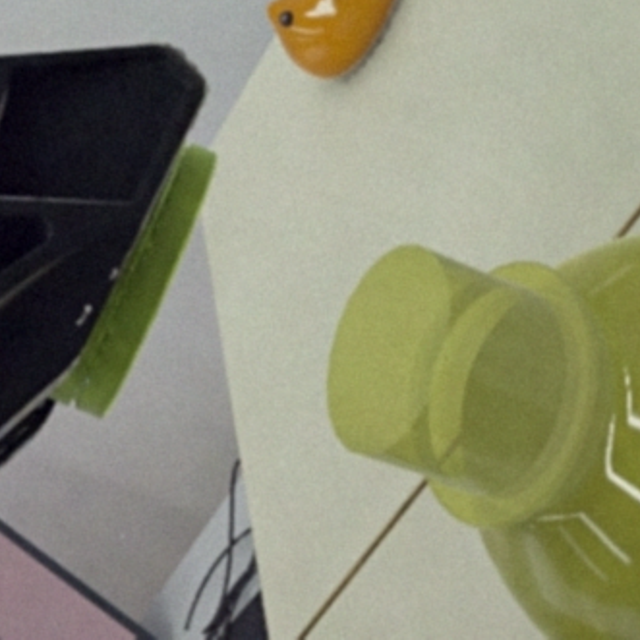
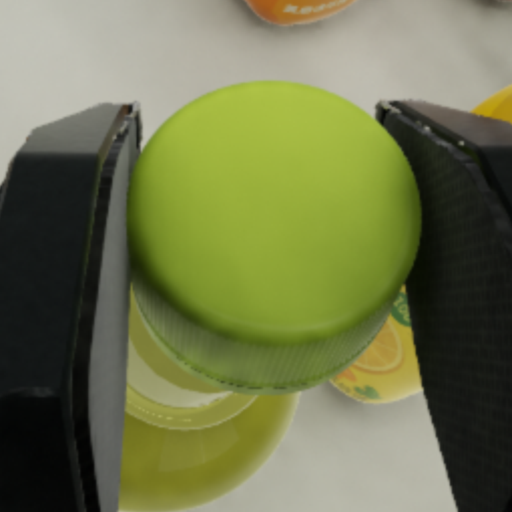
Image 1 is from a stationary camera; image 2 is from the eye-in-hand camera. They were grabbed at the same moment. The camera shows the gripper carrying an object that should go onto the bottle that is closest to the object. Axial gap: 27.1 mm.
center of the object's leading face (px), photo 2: (263, 271)
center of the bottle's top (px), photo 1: (383, 345)
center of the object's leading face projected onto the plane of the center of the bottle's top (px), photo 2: (205, 320)
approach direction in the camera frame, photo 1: [0.87, 0.38, 0.31]
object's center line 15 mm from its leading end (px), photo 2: (273, 212)
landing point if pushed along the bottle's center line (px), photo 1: (378, 360)

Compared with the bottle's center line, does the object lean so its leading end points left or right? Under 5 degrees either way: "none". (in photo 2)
right

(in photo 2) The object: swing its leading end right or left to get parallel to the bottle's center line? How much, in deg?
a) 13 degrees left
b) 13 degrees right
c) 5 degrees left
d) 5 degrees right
a
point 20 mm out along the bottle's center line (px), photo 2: (249, 273)

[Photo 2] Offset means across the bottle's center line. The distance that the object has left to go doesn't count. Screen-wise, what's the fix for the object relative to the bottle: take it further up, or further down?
Take it further up on the screen.
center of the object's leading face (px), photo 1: (163, 283)

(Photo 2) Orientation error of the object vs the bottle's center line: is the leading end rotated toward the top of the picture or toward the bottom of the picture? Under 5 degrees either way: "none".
down

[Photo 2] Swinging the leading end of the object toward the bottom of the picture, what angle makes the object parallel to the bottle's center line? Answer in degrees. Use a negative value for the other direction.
-8
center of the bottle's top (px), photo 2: (209, 309)
